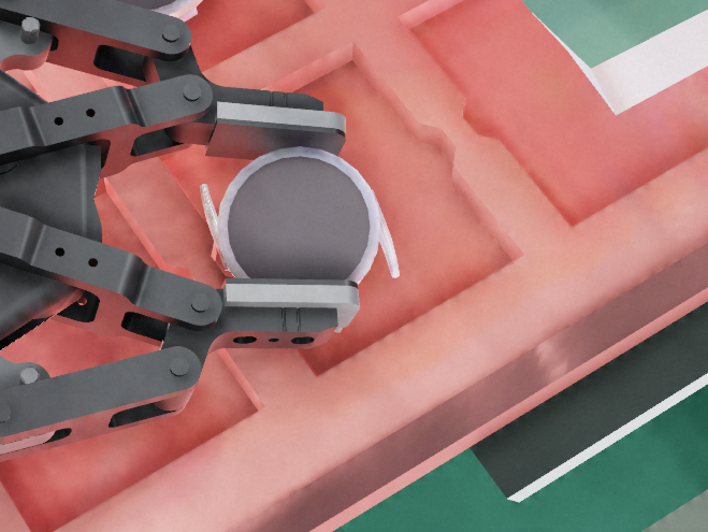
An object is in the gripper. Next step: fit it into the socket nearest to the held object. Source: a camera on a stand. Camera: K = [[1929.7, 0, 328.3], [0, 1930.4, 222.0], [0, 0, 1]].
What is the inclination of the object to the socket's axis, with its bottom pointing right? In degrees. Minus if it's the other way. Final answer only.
0
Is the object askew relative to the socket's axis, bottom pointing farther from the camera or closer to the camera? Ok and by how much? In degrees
farther, 21°
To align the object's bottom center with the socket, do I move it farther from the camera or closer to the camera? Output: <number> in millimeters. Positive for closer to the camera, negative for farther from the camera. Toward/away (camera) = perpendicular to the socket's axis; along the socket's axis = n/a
-17.7
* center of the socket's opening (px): (335, 200)
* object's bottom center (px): (299, 232)
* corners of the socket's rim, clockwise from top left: (138, 153), (364, 33), (537, 248), (303, 385)
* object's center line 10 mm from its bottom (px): (298, 226)
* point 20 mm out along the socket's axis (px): (336, 164)
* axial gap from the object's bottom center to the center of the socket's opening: 11.8 mm
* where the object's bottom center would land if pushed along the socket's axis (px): (299, 252)
